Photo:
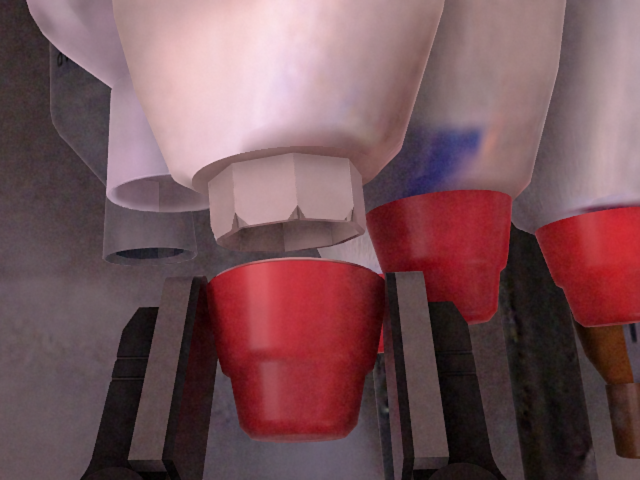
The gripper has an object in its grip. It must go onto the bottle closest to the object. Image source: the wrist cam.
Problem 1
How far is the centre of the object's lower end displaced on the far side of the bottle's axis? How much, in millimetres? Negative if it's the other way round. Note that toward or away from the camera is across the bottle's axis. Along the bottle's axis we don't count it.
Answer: 8
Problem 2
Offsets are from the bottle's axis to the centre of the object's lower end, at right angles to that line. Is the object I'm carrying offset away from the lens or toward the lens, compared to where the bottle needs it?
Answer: It's offset away from the lens.
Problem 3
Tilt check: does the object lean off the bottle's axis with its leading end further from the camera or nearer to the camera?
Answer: further
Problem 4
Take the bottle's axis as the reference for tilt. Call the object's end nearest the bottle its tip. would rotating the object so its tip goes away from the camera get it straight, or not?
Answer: no
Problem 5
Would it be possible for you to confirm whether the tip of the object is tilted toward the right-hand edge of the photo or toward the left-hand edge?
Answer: It is tilted toward the right-hand edge.
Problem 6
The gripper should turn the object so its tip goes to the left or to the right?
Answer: So the tip goes to the left.
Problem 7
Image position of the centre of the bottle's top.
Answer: [291, 237]
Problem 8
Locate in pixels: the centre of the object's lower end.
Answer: [296, 287]
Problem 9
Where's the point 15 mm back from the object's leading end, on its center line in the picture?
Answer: [297, 364]
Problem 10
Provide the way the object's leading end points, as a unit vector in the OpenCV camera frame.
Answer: [-0.02, -0.93, 0.37]
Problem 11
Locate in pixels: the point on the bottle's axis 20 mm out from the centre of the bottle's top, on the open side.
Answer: [300, 346]
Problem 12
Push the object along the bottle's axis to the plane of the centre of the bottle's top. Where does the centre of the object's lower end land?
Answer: [293, 245]
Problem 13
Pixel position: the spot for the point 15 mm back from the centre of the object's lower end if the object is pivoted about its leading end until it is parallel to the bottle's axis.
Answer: [303, 365]
